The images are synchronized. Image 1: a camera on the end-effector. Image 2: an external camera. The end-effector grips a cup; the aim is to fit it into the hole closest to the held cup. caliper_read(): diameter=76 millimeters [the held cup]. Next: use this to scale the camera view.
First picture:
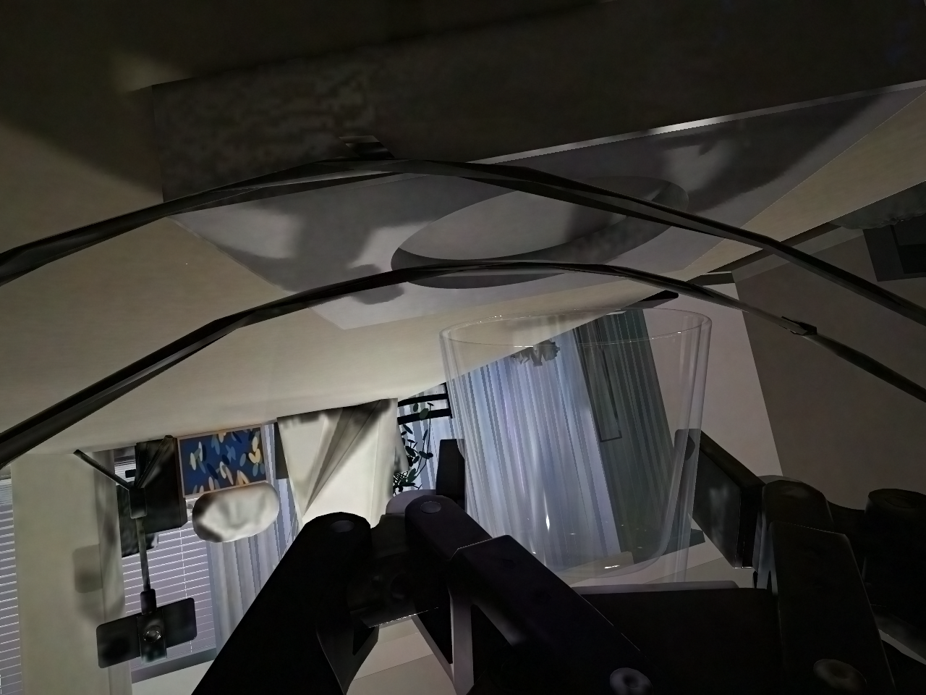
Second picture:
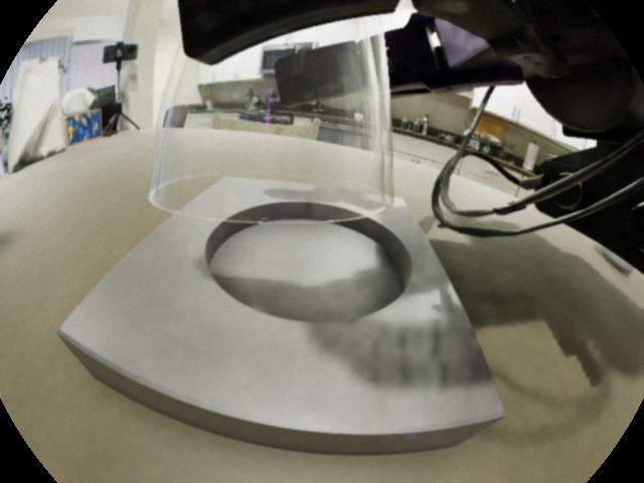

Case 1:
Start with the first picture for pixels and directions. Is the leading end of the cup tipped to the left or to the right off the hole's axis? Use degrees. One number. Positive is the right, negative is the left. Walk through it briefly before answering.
Leading end at [568, 330]
50 mm back along its center line: [576, 506]
If it were straight, that would be at [603, 505]
The difference has a component of 27.1 px to the left
At about 3.63 px/mm, that's 27.1 / 3.63 = 7.5 mm
Its rear end leans asin(7.5 / 50) = 9° that way, so its leading end points to the right
Answer: +9
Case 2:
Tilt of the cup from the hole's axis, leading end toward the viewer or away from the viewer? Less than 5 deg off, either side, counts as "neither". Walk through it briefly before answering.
If it were straight, the cup would be seen about 83° from end-on
It's seen about 82° from end-on
Its rear end leans 83 - 82 = 1° toward the viewer, so its leading end points away from the viewer
Answer: neither
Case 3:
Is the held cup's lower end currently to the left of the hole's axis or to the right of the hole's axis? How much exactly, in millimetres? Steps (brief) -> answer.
Leading end at [568, 330], hole at [535, 245]
Gap along the axis ≈ 22.5 mm
Pushed straight in, it lands at [553, 257]
Its miss has a component of 15.4 px to the right
Scale that way ≈ 3.59 px/mm
Offset = 15.4 / 3.59 = 4.3 mm
Answer: 4.3 mm right
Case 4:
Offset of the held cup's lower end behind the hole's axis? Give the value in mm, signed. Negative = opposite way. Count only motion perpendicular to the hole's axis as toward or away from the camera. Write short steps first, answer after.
The first picture: leading end at [568, 330], hole at [535, 245]
The second picture: leading end at [270, 186], hole at [310, 241]
Let g be the gap along the axis, d the offset away from the first picture's camera, and s the offset to the right in the first picture
s ≈ 4.3 mm
In the first picture it looks 25.9 mm out along the axis: 0.96 g + 0.29 d = 25.9
In the second picture it looks -14.6 mm across the axis (right is positive): -0.99 d + 0.12 s = -14.6
Solving: g = 22.4 mm, d = 15.3 mm
Answer: +15.3
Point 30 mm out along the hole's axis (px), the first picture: [556, 354]
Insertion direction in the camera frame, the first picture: [-0.17, -0.98, 0.14]
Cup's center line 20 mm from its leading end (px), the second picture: [274, 123]
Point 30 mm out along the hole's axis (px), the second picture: [319, 163]
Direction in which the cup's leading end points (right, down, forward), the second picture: [-0.10, 0.92, 0.38]
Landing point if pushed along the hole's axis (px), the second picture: [269, 245]
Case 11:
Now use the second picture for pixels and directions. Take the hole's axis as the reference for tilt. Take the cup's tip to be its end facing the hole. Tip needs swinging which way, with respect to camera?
Away from the camera.
